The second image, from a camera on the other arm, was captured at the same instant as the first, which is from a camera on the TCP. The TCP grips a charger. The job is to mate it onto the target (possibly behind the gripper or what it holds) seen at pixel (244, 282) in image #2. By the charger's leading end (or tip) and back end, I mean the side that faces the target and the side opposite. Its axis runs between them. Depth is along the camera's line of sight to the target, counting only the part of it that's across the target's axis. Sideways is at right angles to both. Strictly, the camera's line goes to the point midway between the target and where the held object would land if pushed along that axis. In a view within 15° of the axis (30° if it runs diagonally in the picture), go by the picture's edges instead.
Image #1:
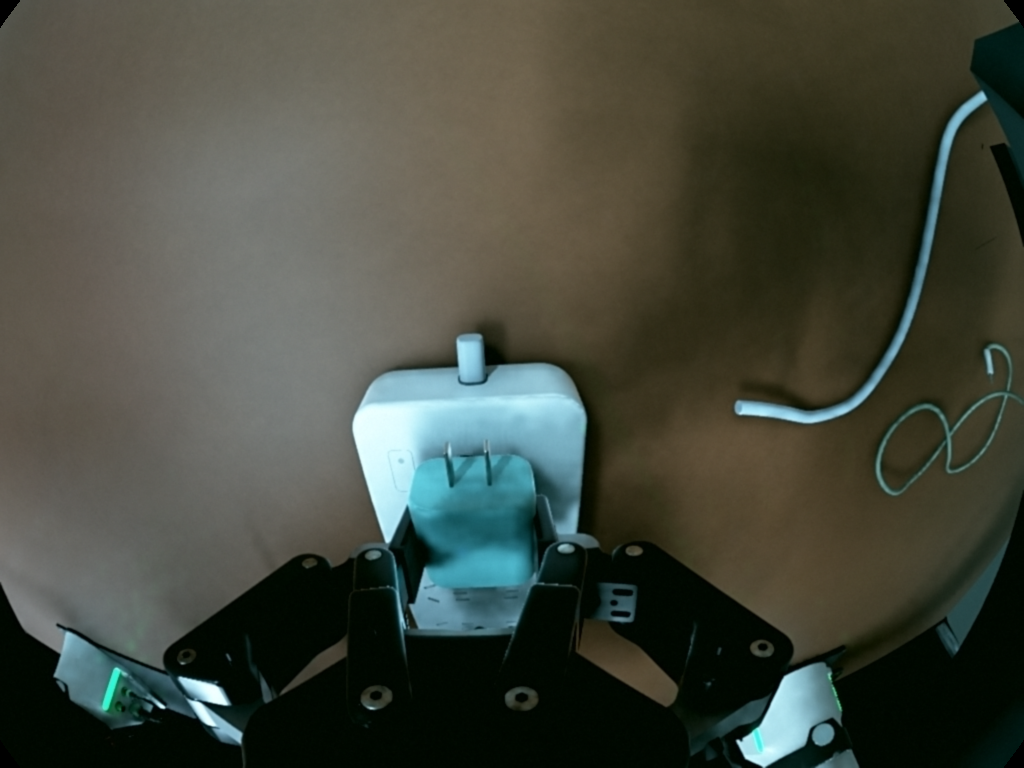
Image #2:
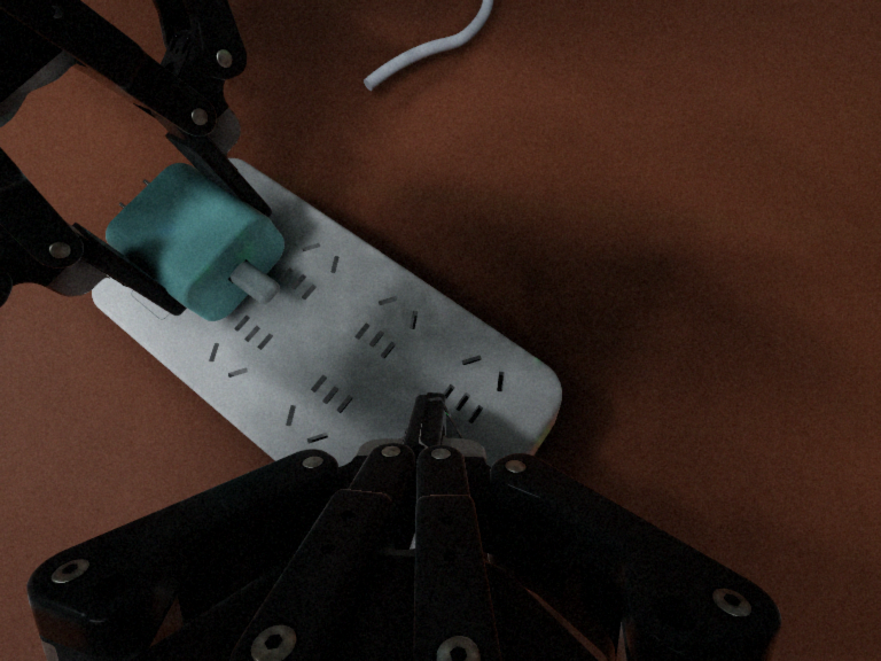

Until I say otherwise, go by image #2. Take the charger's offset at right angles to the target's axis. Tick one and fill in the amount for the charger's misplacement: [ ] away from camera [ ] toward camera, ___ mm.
Away from camera, 13.9 mm
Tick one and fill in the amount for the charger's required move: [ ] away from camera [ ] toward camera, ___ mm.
Toward camera, 13.9 mm
